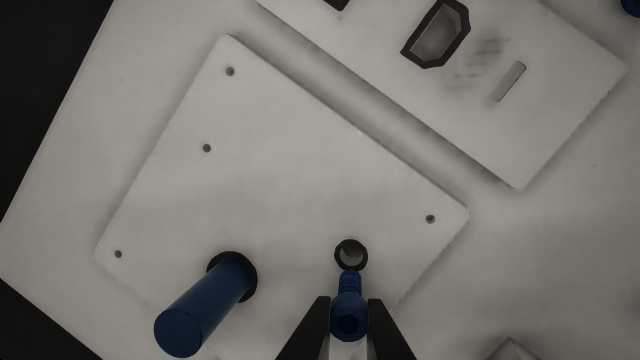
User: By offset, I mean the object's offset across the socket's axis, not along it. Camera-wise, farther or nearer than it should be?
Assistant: Farther
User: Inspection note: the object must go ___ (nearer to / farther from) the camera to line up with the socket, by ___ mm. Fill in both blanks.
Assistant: Nearer to, 7.6 mm
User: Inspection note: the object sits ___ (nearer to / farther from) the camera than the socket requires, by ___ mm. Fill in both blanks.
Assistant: Farther from, 7.6 mm
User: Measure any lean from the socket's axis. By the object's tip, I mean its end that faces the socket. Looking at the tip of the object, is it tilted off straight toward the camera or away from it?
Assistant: Toward
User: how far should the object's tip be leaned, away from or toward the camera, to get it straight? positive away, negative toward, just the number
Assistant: +4.2°
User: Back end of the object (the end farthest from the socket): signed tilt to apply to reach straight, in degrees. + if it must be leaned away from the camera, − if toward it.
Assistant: -4.2°
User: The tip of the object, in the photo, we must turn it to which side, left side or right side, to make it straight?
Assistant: right
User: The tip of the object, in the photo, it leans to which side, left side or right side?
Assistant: left
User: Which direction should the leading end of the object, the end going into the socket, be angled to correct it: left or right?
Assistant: right
